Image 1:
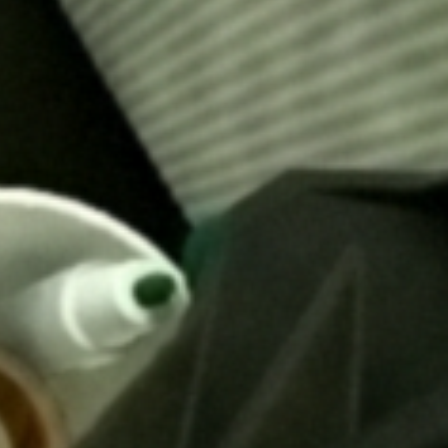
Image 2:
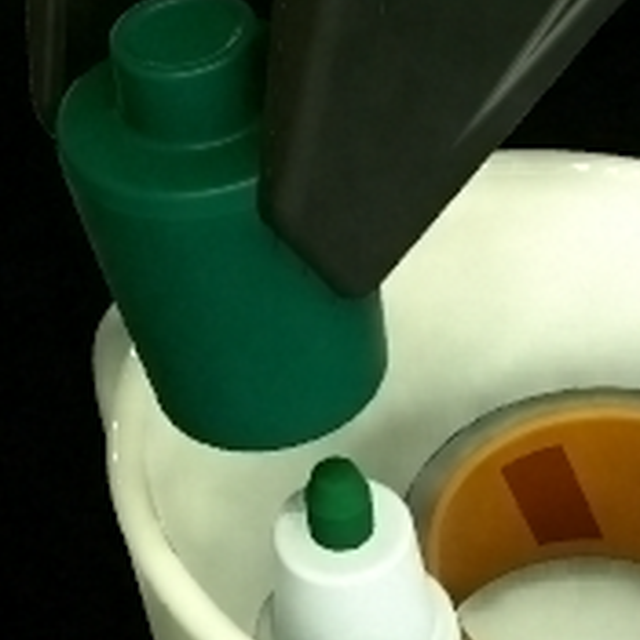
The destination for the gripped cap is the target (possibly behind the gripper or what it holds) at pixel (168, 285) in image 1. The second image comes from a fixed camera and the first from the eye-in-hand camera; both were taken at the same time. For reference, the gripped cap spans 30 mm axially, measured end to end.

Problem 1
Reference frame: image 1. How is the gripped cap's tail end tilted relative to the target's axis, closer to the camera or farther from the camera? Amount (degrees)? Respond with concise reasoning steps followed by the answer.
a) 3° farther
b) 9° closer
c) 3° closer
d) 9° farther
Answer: If it were straight, the gripped cap would be seen about 31° from end-on
It's seen about 40° from end-on
Its tail end leans 40 - 31 = 9° farther from the camera, so its leading end points closer to the camera
Answer: d
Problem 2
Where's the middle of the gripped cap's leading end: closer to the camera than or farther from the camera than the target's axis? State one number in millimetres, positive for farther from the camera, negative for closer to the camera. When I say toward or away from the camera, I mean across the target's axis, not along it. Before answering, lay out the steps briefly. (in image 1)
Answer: Image 1: leading end at (226, 270), target at (168, 285)
Image 2: leading end at (273, 372), target at (335, 468)
Let g be the gap along the axis, d the offset away from image 1's camera, and s the offset downward in image 1
s ≈ -0.3 mm
In image 1 it looks 8.8 mm out along the axis: 0.47 g + 0.88 d = 8.8
In image 2 it looks 7.1 mm out along the axis: 0.71 g - 0.06 d + 0.7 s = 7.1
Solving: g = 10.7 mm, d = 4.3 mm
Answer: +4.3
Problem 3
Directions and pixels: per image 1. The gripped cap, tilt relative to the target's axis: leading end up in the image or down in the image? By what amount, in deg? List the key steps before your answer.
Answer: Leading end at (226, 270)
10 mm back along its center line: (271, 260)
If it were straight, that would be at (262, 262)
The difference has a component of 0.6 px up in the image
At about 7.11 px/mm, that's 0.6 / 7.11 = 0.1 mm
Its tail end leans asin(0.1 / 10) = 1° that way, so its leading end points down in the image
Answer: down, 1°
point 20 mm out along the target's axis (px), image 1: (235, 270)
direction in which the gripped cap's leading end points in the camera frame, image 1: [-0.69, 0.18, 0.70]
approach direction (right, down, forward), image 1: [-0.58, 0.15, 0.80]
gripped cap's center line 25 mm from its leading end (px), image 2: (197, 98)
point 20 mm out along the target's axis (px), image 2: (331, 268)
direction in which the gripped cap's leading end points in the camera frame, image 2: [0.04, 0.64, 0.77]
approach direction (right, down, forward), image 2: [-0.12, 0.67, 0.73]
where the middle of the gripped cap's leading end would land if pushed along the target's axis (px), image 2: (278, 474)
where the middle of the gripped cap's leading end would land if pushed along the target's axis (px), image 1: (191, 278)
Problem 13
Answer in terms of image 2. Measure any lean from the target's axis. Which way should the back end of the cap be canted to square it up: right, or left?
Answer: It should be canted right.
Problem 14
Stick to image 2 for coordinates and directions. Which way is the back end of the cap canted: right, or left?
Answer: It's canted left.
